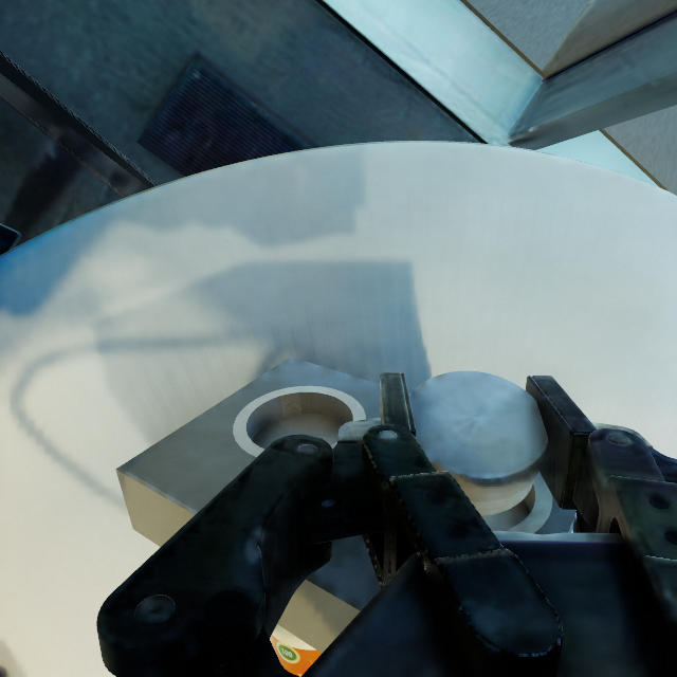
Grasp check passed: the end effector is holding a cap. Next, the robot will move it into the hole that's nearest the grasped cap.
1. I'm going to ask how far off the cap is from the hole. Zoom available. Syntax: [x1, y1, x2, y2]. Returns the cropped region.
[360, 340, 630, 610]
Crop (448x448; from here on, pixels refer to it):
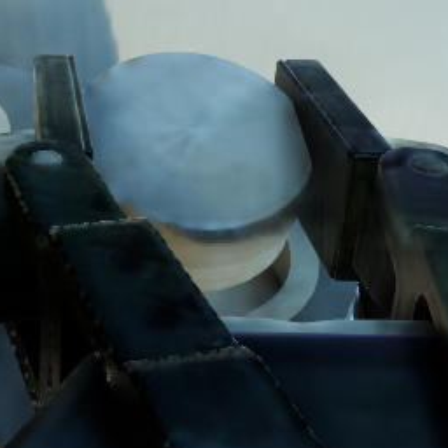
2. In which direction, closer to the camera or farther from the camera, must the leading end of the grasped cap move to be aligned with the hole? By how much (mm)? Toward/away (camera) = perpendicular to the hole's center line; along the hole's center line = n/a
5 mm farther
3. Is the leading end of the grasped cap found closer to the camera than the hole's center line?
Yes
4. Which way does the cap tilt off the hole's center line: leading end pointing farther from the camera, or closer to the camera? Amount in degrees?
13.2° farther
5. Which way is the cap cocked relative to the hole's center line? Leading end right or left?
Left
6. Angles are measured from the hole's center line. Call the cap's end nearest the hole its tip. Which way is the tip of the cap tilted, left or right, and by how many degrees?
Left, 3.3 degrees
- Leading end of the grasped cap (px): (179, 197)
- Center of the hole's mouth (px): (177, 240)
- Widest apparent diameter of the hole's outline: 222 px
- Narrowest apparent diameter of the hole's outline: 145 px
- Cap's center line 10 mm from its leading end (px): (185, 161)
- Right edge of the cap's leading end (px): (290, 214)
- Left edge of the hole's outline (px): (71, 227)
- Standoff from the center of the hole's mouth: 14 mm
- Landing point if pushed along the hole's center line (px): (175, 259)
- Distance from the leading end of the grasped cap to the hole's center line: 5 mm
